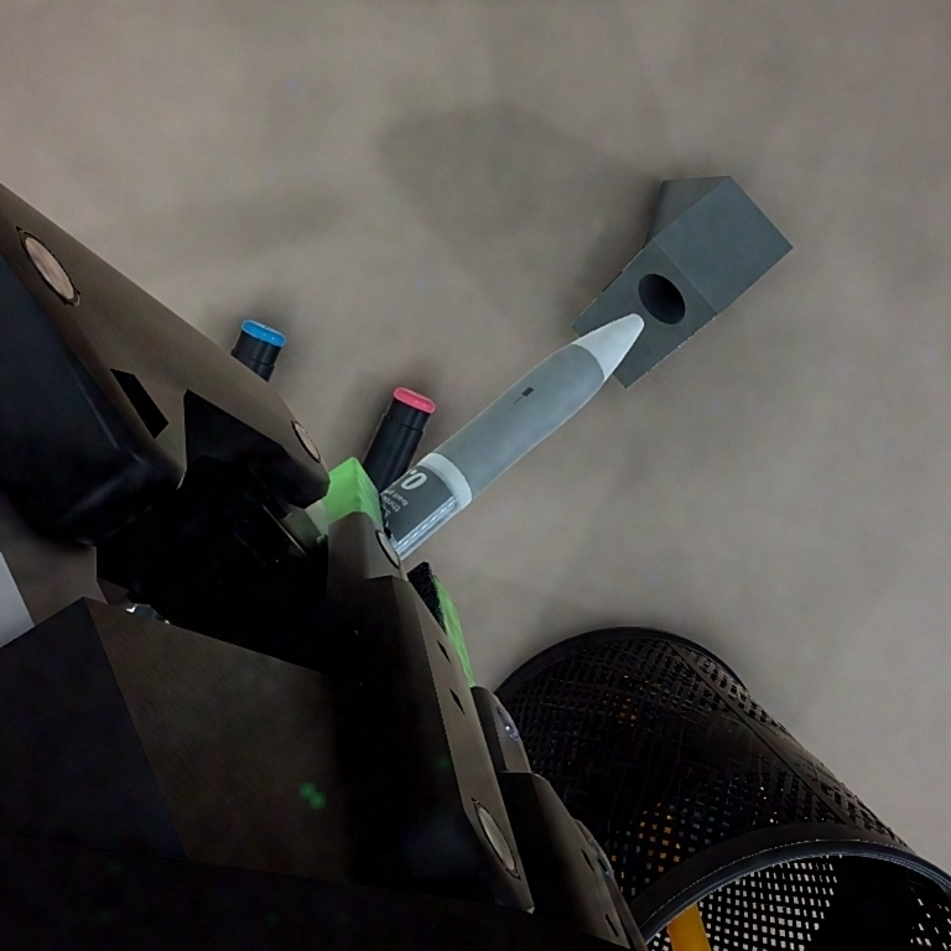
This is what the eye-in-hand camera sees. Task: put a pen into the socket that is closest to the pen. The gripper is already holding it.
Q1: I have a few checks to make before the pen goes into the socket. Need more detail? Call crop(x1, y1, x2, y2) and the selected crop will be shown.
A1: crop(470, 190, 770, 490)
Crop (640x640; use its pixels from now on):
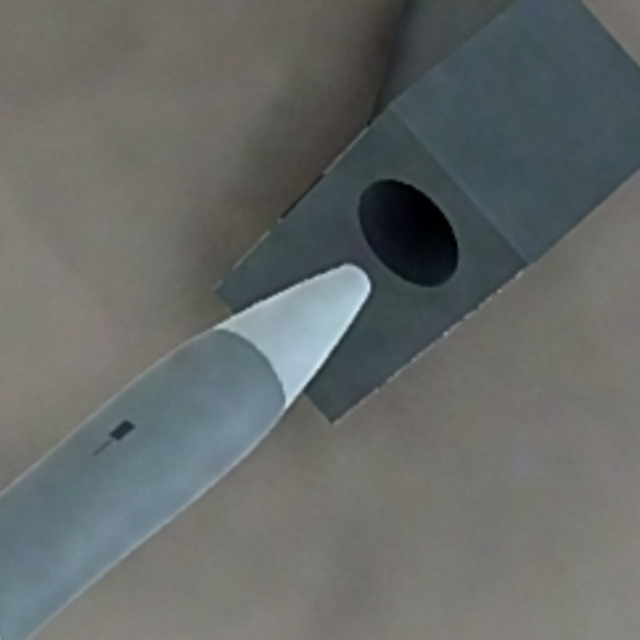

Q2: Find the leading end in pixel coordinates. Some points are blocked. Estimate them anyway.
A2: (356, 279)

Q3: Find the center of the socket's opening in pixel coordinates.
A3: (407, 233)

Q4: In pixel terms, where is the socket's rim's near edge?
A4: (438, 207)

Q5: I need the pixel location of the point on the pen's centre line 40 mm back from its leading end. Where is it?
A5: (44, 539)

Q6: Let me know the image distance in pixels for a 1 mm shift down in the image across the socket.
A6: 11.0

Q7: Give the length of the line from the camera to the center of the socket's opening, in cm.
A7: 21.5 cm

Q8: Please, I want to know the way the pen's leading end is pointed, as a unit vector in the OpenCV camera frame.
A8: [0.69, -0.59, 0.42]

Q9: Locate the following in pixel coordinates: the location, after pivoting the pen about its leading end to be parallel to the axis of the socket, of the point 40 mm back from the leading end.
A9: (48, 542)

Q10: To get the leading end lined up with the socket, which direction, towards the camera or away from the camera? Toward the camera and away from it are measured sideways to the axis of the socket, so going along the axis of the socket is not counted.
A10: Away

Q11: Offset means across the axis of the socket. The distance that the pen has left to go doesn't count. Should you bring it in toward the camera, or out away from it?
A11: Out away from it

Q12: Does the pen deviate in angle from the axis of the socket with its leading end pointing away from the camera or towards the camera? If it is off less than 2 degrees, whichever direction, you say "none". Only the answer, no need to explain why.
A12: none
